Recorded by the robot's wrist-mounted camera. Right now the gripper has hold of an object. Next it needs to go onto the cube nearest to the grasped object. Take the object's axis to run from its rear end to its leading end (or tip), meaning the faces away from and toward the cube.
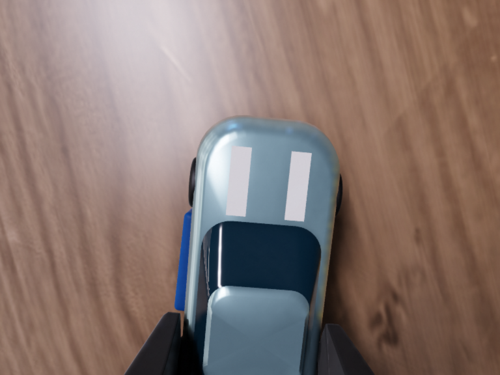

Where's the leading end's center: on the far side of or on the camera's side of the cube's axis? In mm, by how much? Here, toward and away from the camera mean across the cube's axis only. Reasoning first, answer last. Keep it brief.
Leading end at [254, 270], cube at [228, 269]
Gap along the axis ≈ 2.5 mm
Pushed straight on, it lands at [254, 267]
Its miss has a component of 5.5 px towards the camera
Scale that way ≈ 3.94 px/mm
Offset = 5.5 / 3.94 = 1.4 mm
Answer: Camera's side, 1.4 mm
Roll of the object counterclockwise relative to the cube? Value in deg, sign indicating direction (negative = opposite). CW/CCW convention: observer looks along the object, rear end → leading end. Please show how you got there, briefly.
Across its leading end, its midline runs from [187, 265] to [320, 276]
Matched to the cube, that would run from [187, 264] to [320, 277]
So it's rolled about 1° counterclockwise
Answer: 1
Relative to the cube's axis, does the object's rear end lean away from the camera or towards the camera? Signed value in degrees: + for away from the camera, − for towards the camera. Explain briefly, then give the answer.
If it were straight, the object would be seen about 17° from end-on
It's seen about 19° from end-on
Its rear end leans 19 - 17 = 2° away from the camera, so its leading end points towards the camera
Answer: 2
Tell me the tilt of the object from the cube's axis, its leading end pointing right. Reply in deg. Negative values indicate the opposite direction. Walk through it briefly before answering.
Leading end at [254, 270]
20 mm back along its center line: [259, 305]
If it were straight, that would be at [252, 302]
The difference has a component of 7.2 px right
At about 5.17 px/mm, that's 7.2 / 5.17 = 1.4 mm
Its rear end leans asin(1.4 / 20) = 4° that way, so its leading end points left
Answer: -4
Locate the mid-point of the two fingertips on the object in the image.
[250, 334]
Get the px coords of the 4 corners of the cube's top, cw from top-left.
[182, 211], [287, 224], [274, 325], [172, 312]
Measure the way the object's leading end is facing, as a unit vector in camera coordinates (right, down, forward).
[-0.04, -0.14, 0.99]
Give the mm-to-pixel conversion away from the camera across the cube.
3.9
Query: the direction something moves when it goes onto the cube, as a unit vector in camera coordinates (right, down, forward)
[0.03, -0.10, 0.99]
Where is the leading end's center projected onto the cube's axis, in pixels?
[227, 272]
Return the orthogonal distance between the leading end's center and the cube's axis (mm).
6.4 mm
